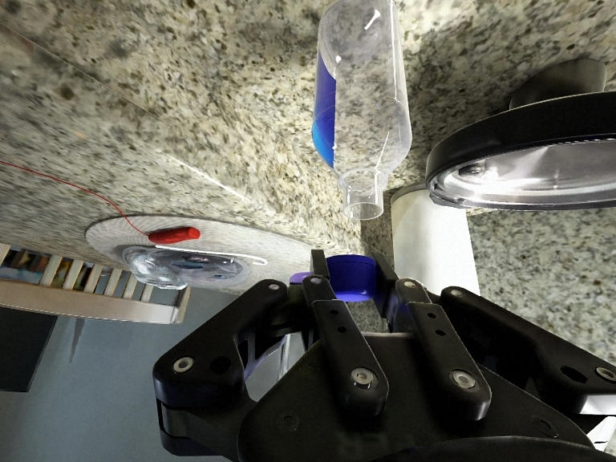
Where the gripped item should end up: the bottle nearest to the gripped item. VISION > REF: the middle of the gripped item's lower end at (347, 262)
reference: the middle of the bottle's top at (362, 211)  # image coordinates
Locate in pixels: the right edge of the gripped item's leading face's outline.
(375, 261)

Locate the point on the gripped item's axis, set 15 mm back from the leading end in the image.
(348, 289)

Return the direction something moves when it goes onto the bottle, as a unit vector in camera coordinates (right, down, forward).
[0.06, -0.92, 0.39]

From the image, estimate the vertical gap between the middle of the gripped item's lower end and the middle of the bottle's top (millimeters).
35.6 mm

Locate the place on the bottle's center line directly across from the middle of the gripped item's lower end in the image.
(363, 266)

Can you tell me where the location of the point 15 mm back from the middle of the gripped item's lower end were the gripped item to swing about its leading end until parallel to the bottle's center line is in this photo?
(347, 289)

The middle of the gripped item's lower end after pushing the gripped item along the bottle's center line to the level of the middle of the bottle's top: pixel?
(348, 206)

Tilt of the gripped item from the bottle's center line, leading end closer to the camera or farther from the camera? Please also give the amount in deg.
closer, 1 degree

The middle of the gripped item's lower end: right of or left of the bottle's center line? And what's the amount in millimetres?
left, 8.9 mm

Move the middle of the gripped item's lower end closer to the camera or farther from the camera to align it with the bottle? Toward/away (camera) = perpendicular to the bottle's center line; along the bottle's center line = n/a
farther
